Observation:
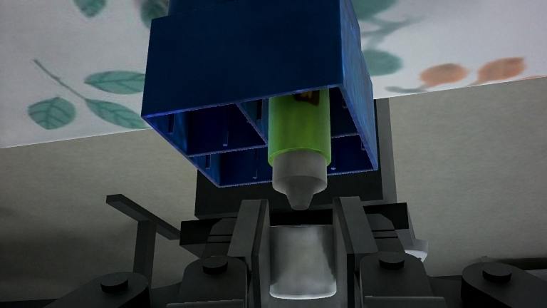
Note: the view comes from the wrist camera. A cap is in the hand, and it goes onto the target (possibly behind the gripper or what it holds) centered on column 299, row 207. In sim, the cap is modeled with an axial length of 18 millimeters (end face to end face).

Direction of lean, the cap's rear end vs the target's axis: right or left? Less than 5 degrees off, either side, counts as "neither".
neither
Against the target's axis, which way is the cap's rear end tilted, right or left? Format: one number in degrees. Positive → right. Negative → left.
+1.2
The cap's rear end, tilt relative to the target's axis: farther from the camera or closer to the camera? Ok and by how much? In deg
18.4 degrees farther
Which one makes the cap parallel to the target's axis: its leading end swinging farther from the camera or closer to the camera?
farther
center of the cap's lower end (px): [300, 225]
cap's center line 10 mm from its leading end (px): [301, 263]
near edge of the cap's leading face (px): [301, 226]
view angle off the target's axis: 71.1 degrees
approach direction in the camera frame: [0.01, -0.91, 0.41]
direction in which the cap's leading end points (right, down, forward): [-0.03, -0.99, 0.10]
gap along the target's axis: 0.50 cm
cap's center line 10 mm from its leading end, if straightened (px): [301, 262]
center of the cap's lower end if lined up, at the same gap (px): [300, 225]
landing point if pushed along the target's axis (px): [300, 207]
